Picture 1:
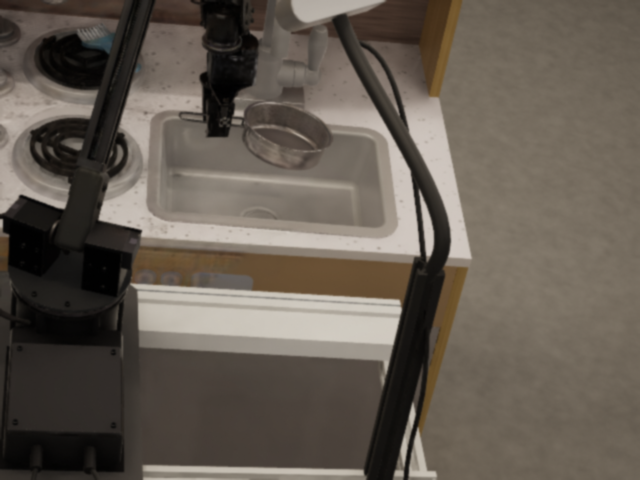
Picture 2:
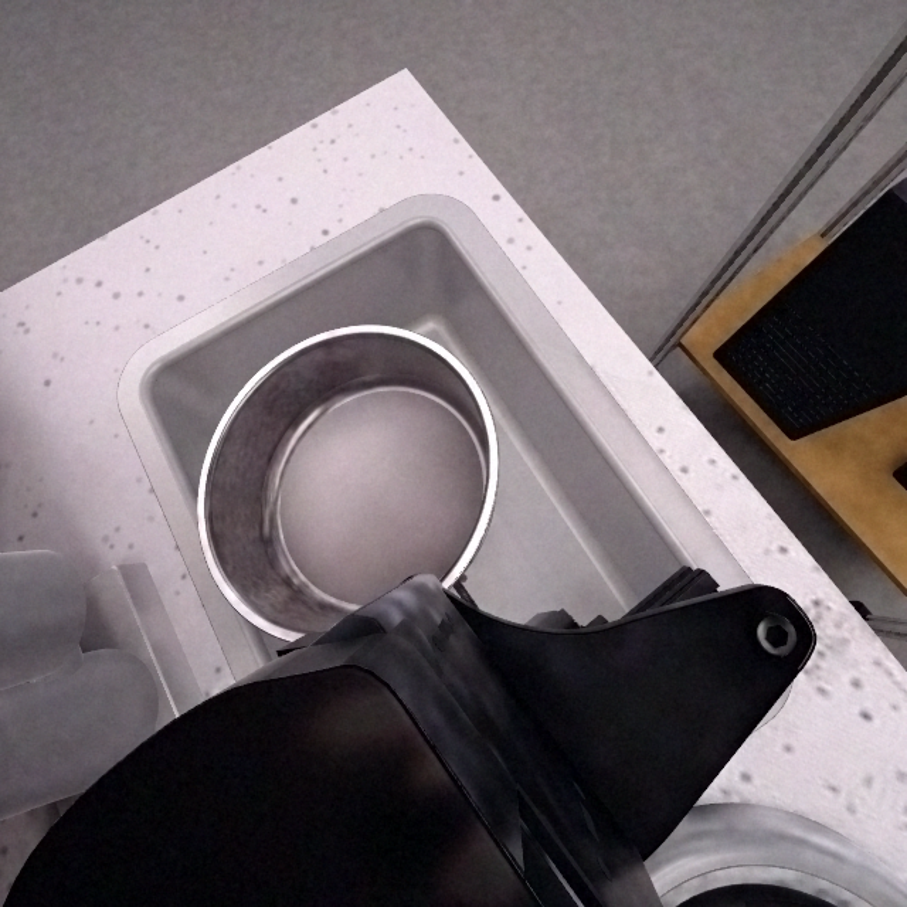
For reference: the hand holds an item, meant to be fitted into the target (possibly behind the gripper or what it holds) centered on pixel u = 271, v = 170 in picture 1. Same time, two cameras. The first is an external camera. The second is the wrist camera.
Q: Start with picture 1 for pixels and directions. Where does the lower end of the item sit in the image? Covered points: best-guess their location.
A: (280, 149)
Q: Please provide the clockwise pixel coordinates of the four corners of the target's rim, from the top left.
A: (162, 115), (375, 134), (387, 228), (158, 210)
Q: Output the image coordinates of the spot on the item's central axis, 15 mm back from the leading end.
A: (284, 137)
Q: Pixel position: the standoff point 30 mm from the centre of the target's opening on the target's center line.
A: (275, 148)
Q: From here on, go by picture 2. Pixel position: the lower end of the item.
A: (376, 491)
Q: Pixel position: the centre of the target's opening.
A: (412, 505)
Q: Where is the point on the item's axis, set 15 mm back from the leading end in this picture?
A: (357, 480)
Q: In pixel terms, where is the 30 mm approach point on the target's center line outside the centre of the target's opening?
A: (398, 494)
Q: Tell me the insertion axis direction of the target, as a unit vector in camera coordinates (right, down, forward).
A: [0.07, 0.24, 0.97]
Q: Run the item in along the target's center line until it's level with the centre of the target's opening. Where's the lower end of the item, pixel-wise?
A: (391, 500)
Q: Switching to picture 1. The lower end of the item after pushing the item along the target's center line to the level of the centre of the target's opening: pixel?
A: (277, 167)
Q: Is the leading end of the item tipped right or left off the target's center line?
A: left
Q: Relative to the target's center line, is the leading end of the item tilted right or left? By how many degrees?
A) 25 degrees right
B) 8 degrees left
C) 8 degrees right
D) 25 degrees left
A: B
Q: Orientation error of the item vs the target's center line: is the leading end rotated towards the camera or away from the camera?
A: towards
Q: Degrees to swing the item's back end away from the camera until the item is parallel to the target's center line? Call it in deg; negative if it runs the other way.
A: -9
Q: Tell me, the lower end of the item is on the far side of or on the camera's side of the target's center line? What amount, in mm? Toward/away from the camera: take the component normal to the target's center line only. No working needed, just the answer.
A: 7.1 mm to the far side
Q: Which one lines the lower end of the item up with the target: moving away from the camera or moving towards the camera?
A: towards
